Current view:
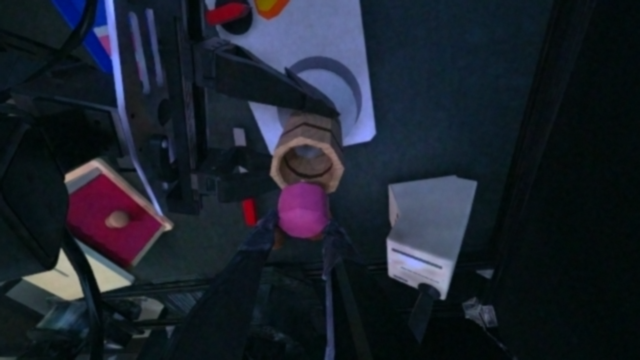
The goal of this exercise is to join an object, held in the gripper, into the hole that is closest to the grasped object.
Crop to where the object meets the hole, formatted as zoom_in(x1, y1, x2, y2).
zoom_in(240, 100, 380, 240)
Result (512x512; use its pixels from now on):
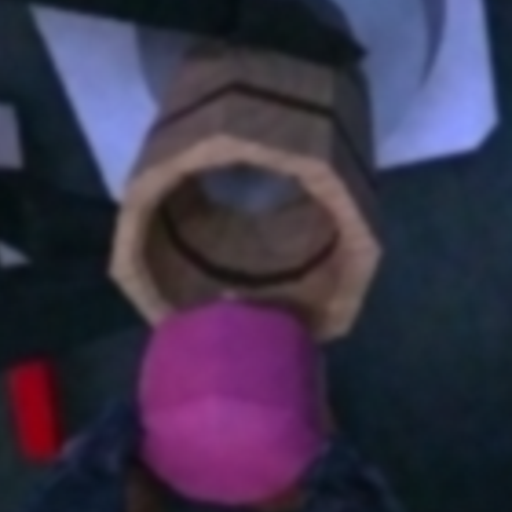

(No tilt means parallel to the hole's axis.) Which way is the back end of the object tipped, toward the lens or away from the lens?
Away from the lens

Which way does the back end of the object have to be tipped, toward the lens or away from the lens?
Toward the lens

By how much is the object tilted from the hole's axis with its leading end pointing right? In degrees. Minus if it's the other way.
-5

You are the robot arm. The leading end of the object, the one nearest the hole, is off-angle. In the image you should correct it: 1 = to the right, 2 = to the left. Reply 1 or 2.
1

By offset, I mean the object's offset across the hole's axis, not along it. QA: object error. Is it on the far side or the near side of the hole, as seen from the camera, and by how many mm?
Far side, 9.7 mm

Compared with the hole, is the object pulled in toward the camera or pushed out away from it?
Pushed out
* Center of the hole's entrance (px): (243, 261)
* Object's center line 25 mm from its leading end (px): (226, 475)
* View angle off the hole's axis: 34 degrees
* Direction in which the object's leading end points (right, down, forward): [0.01, -0.78, 0.63]
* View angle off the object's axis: 54 degrees
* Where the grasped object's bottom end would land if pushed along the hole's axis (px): (240, 308)
